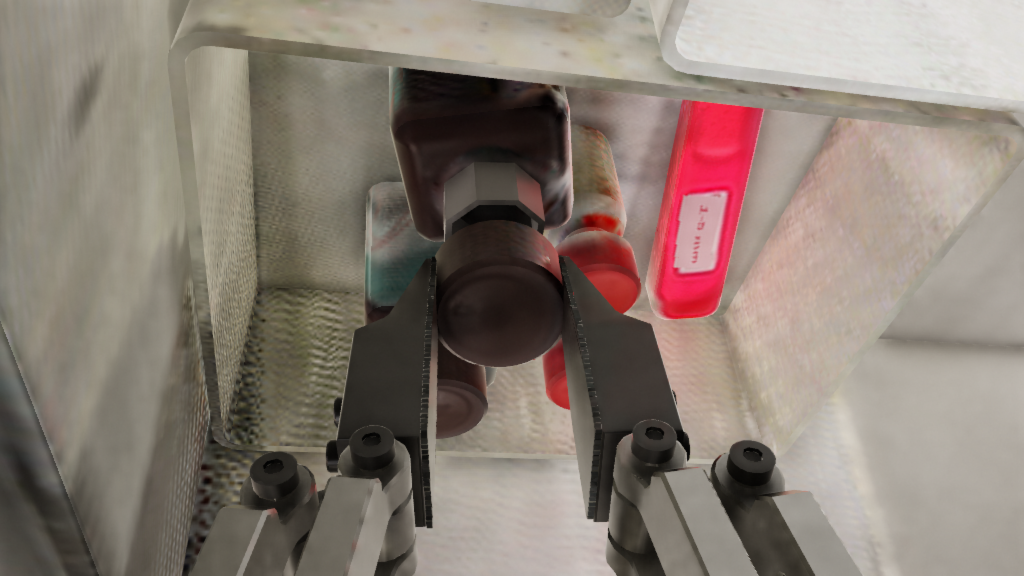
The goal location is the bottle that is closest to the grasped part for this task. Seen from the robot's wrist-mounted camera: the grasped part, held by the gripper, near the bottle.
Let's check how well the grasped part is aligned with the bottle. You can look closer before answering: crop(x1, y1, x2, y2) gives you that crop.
crop(380, 130, 620, 370)
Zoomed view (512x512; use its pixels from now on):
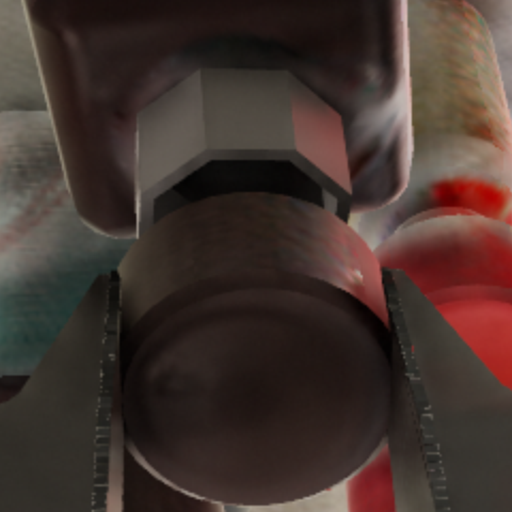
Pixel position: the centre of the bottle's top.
(244, 226)
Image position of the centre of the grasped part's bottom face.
(248, 308)
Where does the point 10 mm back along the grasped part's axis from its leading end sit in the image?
(253, 369)
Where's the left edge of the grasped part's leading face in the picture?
(108, 320)
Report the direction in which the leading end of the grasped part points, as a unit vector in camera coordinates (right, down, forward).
[-0.06, -0.58, 0.81]
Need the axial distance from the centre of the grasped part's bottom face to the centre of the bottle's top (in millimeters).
9.0 mm
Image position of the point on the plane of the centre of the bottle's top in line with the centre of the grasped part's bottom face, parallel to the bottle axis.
(242, 241)
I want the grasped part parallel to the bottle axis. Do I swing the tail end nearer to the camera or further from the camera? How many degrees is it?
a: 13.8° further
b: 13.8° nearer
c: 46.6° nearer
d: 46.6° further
a
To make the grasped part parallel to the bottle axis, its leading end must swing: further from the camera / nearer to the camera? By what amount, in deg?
Nearer, 13.8°
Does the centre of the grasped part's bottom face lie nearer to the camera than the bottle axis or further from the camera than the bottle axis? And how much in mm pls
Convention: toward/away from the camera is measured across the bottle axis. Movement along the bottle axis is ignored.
Further, 2.2 mm
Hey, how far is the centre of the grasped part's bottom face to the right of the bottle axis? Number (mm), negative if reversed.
-0.3
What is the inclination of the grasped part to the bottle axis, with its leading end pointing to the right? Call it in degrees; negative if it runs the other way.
0.4
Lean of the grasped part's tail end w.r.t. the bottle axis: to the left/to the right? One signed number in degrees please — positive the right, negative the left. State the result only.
-0.4
